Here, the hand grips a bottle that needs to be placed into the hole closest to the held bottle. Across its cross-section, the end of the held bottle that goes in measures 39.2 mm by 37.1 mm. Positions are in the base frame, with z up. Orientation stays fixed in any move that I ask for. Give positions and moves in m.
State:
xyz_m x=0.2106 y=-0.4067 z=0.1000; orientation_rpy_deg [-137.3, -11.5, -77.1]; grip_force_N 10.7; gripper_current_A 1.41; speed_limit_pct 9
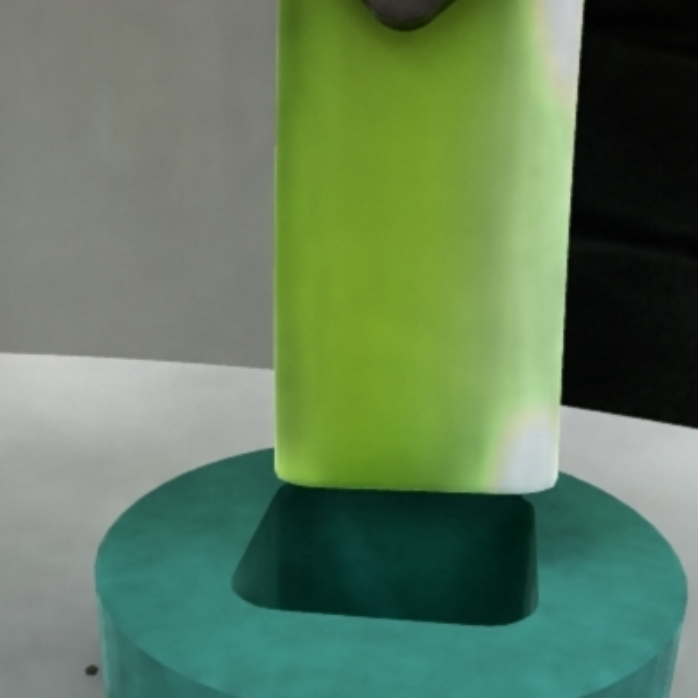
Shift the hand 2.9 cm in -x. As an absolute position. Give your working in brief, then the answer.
Now at x=0.2106 y=-0.4067 z=0.1000
Move by x=-0.0290 y=0.0000 z=0.0000
x: 0.2106 - 0.0290 = 0.1816
y: -0.4067 + 0.0000 = -0.4067
z: 0.1000 + 0.0000 = 0.1000
Answer: x=0.1816 y=-0.4067 z=0.1000
